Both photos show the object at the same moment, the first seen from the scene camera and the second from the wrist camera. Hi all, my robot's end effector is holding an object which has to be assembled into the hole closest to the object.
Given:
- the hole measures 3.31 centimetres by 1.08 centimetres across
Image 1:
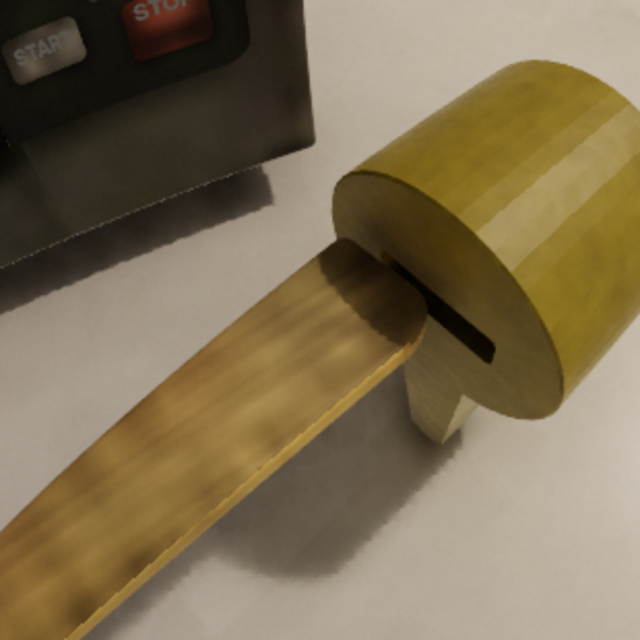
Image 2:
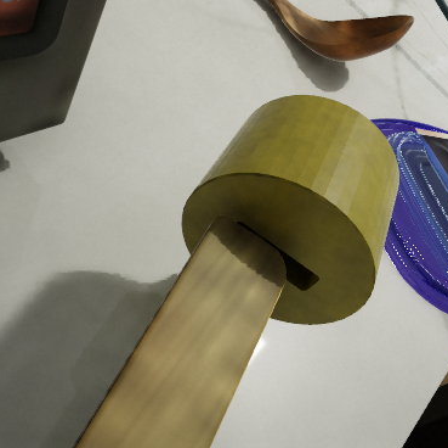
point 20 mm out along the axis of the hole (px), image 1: (367, 368)
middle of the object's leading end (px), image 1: (397, 278)
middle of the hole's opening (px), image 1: (435, 307)
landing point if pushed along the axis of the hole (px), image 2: (258, 234)
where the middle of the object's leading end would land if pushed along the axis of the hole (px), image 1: (406, 270)
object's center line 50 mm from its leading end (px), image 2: (179, 375)
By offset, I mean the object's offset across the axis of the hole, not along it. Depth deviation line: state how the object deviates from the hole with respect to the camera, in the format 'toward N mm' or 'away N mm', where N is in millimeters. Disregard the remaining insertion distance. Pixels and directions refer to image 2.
toward 7 mm
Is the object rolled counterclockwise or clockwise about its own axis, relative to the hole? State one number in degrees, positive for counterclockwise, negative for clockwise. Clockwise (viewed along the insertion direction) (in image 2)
-1
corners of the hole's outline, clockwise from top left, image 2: (238, 219), (321, 278), (304, 292), (224, 236)
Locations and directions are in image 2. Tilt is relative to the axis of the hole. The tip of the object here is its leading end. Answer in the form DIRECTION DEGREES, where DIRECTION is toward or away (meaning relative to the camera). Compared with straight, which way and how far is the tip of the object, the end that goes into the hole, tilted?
away 3
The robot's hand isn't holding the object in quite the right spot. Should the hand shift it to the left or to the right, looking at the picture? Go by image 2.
It should shift it to the right.
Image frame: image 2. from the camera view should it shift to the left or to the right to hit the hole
to the right
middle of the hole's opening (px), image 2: (272, 257)
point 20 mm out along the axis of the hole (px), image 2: (249, 304)
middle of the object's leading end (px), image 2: (255, 240)
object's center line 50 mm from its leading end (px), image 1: (206, 430)
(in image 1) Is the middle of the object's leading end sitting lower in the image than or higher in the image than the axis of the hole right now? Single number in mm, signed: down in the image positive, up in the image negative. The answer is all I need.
-10
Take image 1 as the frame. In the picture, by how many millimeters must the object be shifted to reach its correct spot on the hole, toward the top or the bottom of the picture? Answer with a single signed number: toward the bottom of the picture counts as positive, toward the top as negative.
+10 mm
